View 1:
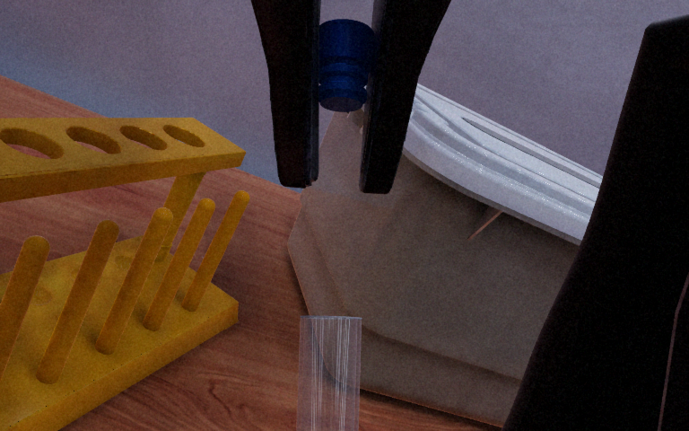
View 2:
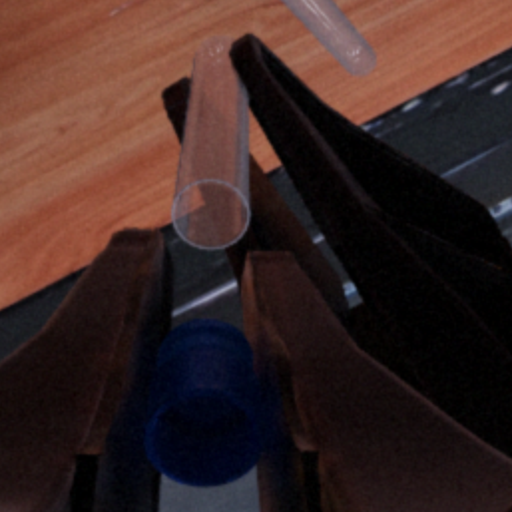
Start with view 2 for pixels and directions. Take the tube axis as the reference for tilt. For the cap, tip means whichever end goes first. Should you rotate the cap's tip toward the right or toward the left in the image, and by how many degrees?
Toward the right, 2°
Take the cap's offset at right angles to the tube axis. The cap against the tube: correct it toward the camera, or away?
away
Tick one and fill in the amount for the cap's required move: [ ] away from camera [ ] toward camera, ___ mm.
Away from camera, 4.9 mm
